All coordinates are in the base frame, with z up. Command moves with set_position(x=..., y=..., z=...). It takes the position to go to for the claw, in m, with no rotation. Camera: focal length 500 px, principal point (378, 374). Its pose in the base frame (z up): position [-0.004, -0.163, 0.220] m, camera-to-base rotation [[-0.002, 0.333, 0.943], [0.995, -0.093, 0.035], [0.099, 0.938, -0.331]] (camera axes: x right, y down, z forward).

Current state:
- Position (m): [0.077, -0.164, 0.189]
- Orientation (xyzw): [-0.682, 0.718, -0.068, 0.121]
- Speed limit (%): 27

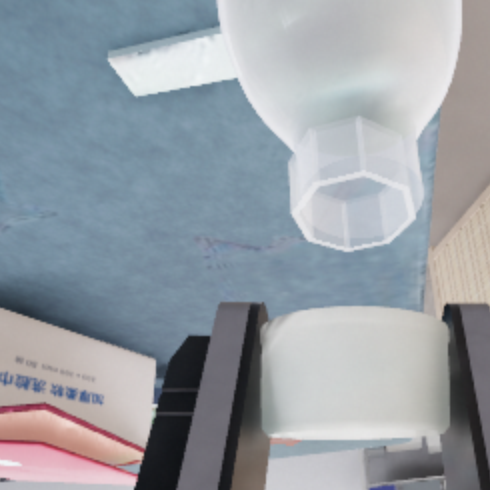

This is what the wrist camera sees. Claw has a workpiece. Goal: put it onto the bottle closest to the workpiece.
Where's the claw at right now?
[0.077, -0.164, 0.189]
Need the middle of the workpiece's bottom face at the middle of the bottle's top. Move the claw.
set_position(x=0.086, y=-0.162, z=0.158)
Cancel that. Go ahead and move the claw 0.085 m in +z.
set_position(x=0.077, y=-0.164, z=0.274)
